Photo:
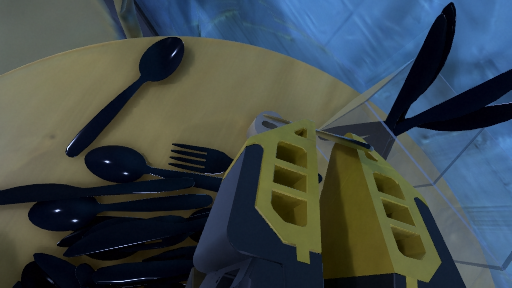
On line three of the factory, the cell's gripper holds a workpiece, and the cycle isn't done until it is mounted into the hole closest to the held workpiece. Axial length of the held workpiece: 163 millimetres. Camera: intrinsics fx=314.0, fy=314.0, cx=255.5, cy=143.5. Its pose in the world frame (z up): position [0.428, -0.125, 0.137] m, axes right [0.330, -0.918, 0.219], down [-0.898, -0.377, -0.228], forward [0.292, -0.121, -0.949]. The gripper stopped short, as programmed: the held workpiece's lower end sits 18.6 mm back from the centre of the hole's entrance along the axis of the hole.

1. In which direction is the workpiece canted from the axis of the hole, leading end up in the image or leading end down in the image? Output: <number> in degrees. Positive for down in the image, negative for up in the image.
-22

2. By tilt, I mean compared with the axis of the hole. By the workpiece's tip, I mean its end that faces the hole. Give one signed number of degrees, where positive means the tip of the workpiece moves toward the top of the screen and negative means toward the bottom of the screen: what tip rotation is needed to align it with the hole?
-22
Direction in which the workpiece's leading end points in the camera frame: [-0.17, -0.15, 0.98]
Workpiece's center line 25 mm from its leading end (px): [274, 119]
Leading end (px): [267, 117]
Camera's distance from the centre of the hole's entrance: 26.8 cm

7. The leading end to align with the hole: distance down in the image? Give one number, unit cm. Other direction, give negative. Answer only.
0.1

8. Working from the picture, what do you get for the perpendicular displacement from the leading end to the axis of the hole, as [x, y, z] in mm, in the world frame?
[1.6, -6.8, 0.0]
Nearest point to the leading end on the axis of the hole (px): [276, 119]

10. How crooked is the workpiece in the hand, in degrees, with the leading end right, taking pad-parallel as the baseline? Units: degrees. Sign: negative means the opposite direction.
-2
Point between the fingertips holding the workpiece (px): [324, 134]

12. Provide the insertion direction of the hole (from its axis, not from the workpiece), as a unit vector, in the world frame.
[0.00, 0.00, -1.00]

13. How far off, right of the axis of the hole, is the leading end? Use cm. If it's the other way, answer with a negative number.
-0.7
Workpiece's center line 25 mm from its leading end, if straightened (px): [276, 106]
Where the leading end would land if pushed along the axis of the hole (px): [262, 124]
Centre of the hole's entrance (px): [270, 125]
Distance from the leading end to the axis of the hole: 0.7 cm
